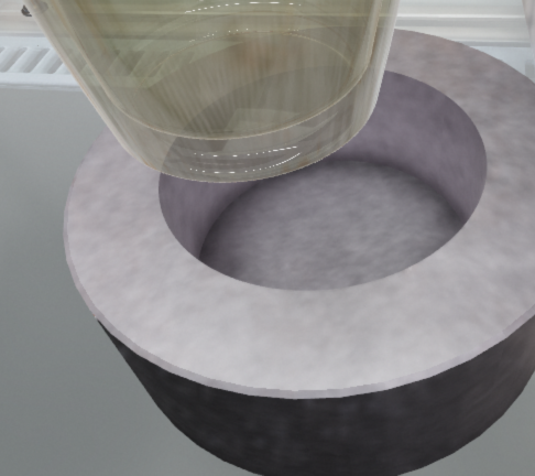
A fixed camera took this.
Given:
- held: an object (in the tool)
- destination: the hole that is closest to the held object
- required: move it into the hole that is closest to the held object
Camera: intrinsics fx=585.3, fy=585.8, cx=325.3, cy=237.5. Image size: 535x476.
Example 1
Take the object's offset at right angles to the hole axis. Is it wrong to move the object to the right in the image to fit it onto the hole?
No
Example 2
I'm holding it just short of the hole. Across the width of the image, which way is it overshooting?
To the left.
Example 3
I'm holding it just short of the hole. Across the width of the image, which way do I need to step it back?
To the right.
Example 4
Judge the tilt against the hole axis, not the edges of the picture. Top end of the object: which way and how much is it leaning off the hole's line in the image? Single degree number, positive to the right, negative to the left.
2°
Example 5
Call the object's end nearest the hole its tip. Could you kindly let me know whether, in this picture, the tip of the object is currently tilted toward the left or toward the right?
The tip is tilted toward the left.
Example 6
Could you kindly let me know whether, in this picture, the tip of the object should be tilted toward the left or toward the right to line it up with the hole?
The tip should be tilted toward the right.
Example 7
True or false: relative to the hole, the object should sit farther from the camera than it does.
False
